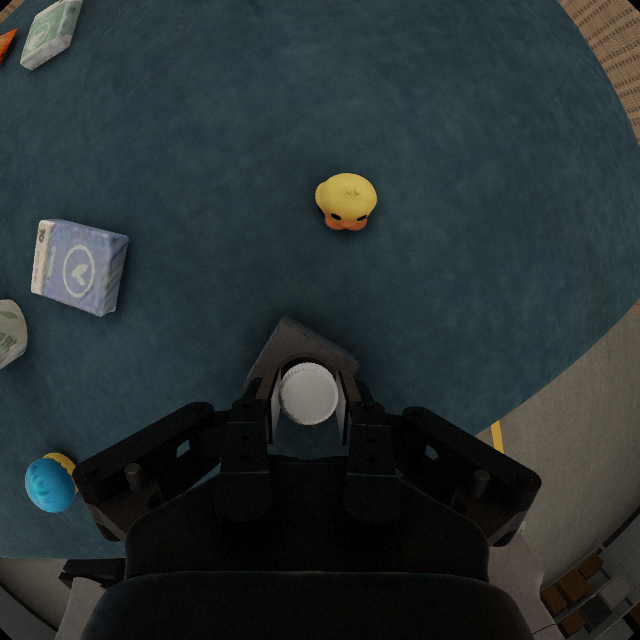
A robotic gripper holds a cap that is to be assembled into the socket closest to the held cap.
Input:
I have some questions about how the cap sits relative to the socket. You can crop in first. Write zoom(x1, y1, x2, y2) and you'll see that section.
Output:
zoom(230, 310, 350, 430)
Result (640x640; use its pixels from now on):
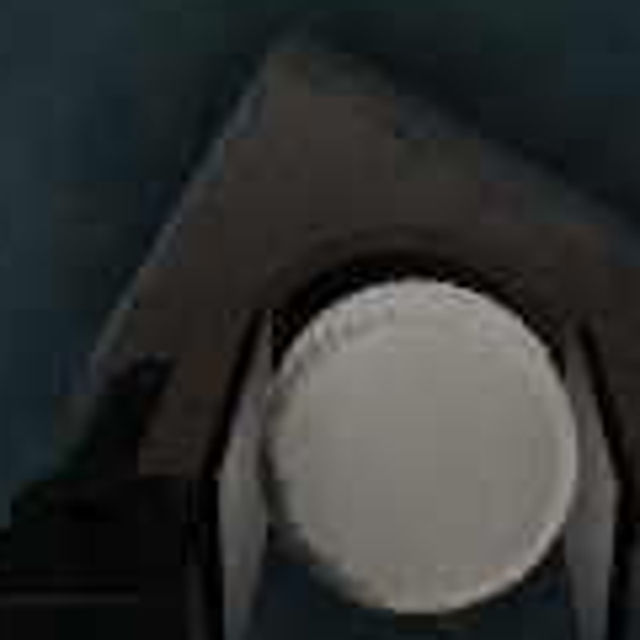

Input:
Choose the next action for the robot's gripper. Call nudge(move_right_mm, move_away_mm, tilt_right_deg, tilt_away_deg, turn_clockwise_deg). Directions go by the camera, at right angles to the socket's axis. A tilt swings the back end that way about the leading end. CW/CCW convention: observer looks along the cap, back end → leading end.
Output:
nudge(-1.5, 1.4, 1, 13, 0)
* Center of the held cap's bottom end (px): [417, 427]
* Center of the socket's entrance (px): [400, 385]
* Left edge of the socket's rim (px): [258, 394]
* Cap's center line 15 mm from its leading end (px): [417, 459]
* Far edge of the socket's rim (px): [409, 510]
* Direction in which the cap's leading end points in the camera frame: [-0.04, 0.03, 1.00]
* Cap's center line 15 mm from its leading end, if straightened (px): [423, 494]
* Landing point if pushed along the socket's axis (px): [412, 372]
